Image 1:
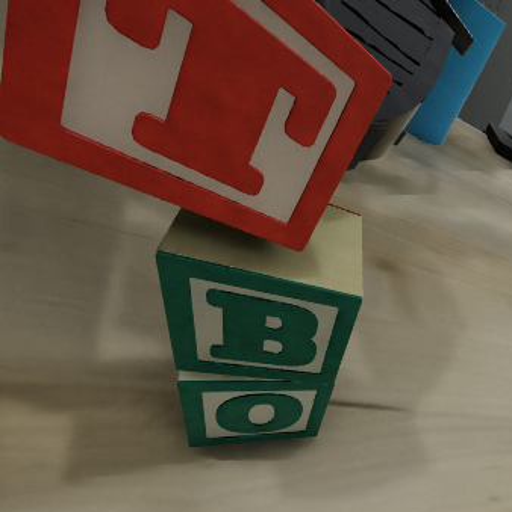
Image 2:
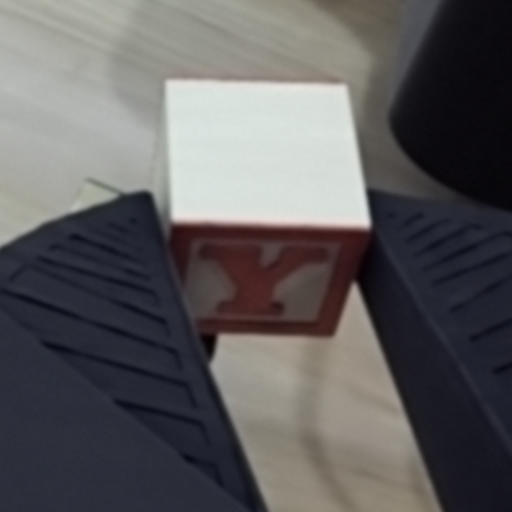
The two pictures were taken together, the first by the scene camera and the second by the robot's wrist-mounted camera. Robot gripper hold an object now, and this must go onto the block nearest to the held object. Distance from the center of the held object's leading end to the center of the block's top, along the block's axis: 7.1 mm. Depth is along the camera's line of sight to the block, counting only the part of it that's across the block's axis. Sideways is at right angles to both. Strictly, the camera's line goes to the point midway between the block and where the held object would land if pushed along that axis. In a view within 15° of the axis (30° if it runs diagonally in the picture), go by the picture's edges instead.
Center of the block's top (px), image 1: (284, 228)
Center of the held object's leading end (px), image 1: (185, 163)
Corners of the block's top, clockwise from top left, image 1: (206, 159), (362, 214), (364, 299), (151, 252)
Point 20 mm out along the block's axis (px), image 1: (296, 116)
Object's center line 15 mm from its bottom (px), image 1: (217, 65)
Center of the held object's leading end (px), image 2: (238, 260)
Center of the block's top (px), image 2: (147, 262)
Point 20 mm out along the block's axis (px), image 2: (191, 182)
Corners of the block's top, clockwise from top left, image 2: (85, 176), (235, 236), (216, 357), (49, 291)
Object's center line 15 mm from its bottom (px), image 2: (250, 205)
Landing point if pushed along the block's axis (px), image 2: (221, 286)
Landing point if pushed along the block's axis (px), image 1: (189, 205)

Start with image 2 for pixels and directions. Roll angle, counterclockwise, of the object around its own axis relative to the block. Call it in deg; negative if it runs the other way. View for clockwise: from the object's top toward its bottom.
12.9

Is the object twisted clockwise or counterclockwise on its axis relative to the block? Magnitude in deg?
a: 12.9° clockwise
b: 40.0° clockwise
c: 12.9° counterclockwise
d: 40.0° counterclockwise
c

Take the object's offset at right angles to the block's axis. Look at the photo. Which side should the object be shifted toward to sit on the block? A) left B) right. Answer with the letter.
A

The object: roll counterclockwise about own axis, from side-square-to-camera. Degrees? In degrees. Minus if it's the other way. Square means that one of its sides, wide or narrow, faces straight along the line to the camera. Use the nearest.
14.1

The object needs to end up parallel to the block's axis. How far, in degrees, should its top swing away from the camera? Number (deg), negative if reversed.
13.8

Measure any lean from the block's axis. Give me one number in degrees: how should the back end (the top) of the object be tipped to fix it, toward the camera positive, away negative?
-13.8°

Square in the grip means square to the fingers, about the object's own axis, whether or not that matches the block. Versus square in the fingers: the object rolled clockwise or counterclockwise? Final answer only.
Clockwise

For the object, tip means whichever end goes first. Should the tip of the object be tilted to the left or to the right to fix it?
The tip should be tilted to the left.
